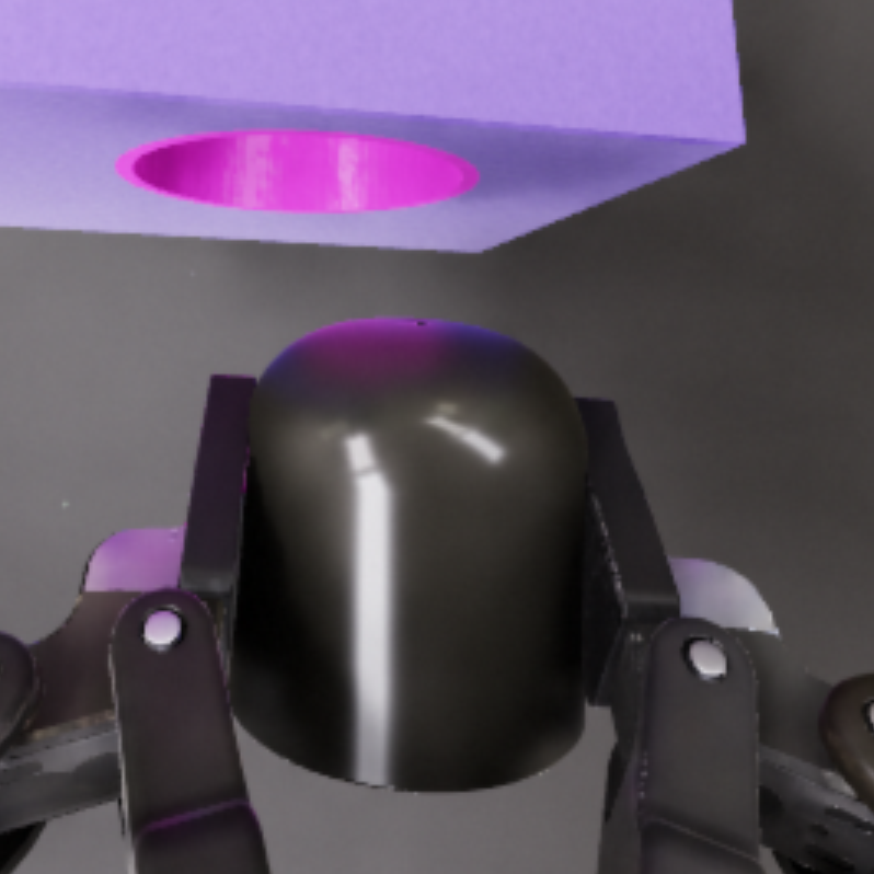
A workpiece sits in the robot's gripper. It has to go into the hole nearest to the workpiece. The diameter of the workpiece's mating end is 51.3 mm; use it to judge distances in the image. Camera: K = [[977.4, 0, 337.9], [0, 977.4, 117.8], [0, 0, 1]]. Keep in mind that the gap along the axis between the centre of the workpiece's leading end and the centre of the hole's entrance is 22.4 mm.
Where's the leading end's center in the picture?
(417, 322)
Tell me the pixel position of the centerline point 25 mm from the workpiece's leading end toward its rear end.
(410, 491)
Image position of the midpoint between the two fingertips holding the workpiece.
(406, 421)
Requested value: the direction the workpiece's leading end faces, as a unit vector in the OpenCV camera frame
[0.05, -0.99, 0.09]
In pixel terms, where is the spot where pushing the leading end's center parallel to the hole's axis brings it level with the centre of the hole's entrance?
(416, 178)
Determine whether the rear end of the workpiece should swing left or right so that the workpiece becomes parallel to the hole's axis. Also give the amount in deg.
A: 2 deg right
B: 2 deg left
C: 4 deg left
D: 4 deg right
A
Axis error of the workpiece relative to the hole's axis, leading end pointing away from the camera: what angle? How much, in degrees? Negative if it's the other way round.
-11
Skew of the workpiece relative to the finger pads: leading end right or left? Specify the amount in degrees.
1 deg left
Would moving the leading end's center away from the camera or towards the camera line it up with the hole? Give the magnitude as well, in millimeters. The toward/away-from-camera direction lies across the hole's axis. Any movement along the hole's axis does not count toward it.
Hard to tell from this view: probably between 3.0 mm towards and 7.0 mm away. I'd look again from closer, or from another side.
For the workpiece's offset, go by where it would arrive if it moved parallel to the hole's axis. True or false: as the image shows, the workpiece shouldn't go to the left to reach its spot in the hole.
False
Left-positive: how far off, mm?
-18.9 mm
